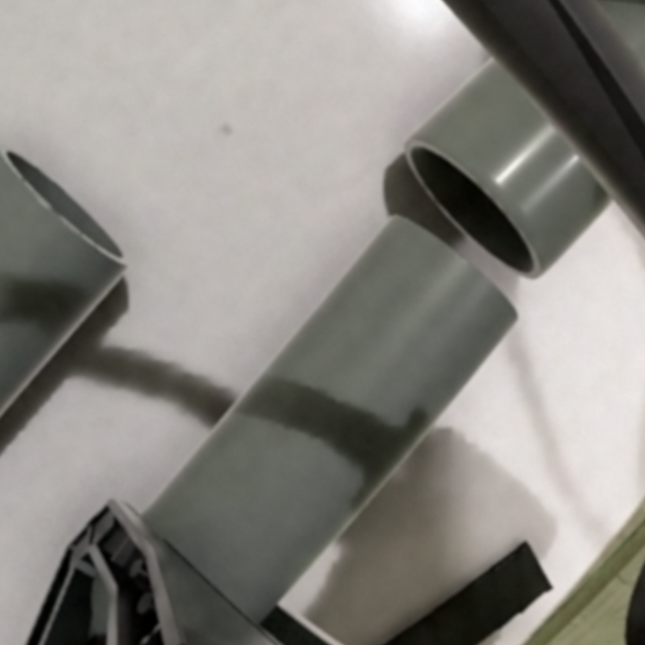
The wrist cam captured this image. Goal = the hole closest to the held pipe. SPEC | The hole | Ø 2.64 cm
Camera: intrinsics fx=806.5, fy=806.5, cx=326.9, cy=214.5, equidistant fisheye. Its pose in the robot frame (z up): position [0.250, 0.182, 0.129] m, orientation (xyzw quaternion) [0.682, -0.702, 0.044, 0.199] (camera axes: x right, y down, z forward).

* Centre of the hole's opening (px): (471, 209)
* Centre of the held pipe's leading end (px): (455, 267)
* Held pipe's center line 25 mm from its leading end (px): (355, 388)
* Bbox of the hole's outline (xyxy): [413, 146, 533, 270]
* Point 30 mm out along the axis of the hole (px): (339, 336)
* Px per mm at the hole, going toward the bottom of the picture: 6.1
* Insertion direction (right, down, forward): [0.73, -0.68, 0.11]

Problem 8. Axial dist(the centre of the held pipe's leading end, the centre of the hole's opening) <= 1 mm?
No
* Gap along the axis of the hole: 9.1 mm
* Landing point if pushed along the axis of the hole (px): (494, 228)

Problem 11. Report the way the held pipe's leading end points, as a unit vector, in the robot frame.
[0.73, -0.68, -0.03]

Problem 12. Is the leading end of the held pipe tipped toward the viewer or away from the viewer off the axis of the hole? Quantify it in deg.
Toward, 1.8°

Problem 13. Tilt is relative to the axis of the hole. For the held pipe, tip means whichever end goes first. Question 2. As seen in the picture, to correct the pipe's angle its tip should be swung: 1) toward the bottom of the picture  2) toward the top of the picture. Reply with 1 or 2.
1

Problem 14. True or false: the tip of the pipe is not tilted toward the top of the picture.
False

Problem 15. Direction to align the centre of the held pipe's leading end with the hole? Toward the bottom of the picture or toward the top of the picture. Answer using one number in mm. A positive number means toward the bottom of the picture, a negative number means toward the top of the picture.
-4.8

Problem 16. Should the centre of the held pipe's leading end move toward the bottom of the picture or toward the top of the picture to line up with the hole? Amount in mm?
Up, 4.8 mm

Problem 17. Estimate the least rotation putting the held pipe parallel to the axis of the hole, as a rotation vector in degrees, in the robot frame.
[-1, -1, -7]
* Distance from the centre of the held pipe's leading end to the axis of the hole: 5.2 mm
